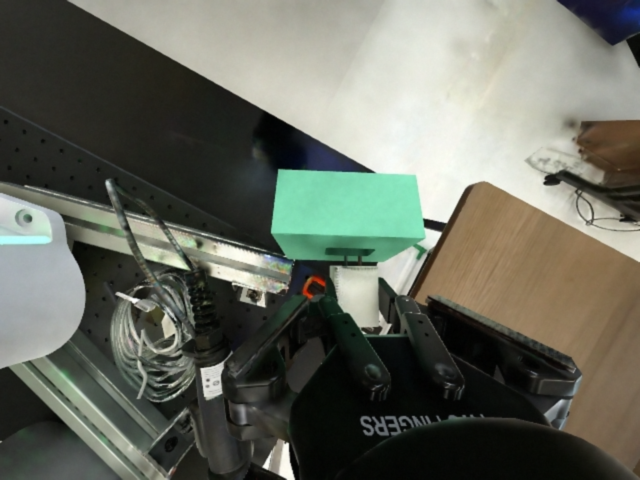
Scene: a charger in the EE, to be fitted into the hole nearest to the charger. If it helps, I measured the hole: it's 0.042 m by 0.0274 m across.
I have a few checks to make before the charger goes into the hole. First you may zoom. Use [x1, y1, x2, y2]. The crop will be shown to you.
[300, 210, 410, 320]
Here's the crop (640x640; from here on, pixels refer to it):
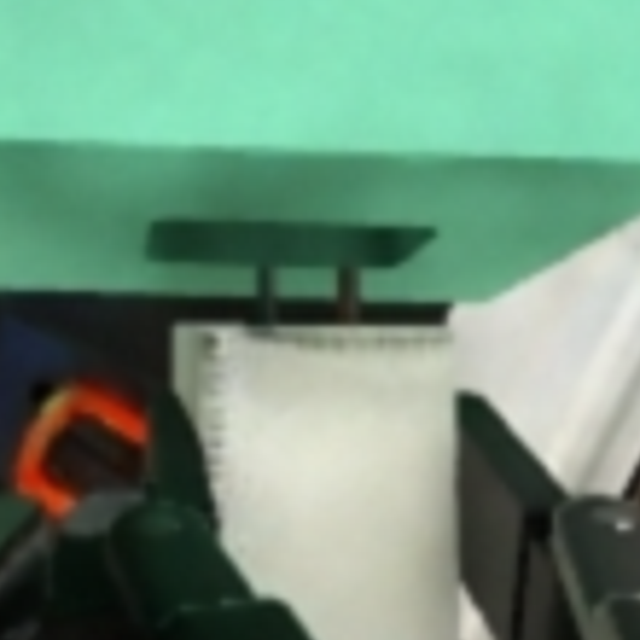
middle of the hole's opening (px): (282, 246)
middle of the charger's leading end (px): (307, 265)
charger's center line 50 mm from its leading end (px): (311, 613)
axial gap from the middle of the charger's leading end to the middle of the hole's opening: 4 mm
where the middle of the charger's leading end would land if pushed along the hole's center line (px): (306, 242)

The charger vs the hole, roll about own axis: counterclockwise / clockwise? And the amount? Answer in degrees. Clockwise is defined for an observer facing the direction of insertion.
clockwise, 7°

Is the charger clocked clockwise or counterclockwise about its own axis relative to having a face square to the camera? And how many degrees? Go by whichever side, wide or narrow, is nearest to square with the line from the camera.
clockwise, 18°

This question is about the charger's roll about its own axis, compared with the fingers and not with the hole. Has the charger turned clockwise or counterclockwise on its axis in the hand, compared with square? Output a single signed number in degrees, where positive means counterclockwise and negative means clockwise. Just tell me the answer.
-6

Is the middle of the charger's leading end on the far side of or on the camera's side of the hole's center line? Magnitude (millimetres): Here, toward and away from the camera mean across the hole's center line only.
Hard to tell from this view: somewhere between 7 mm to the camera's side and 9 mm to the far side. I'd look again from closer, or from another side.

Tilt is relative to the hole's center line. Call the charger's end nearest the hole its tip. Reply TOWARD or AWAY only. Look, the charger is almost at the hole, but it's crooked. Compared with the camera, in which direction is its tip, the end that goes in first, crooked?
TOWARD

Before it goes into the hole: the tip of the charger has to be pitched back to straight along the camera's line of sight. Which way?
Away from the lens

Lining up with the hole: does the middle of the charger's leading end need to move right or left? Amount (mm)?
left, 4 mm

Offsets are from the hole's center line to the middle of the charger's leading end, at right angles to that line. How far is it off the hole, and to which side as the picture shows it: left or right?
4 mm to the right

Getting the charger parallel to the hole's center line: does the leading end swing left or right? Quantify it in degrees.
left, 1°
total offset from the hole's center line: 4 mm
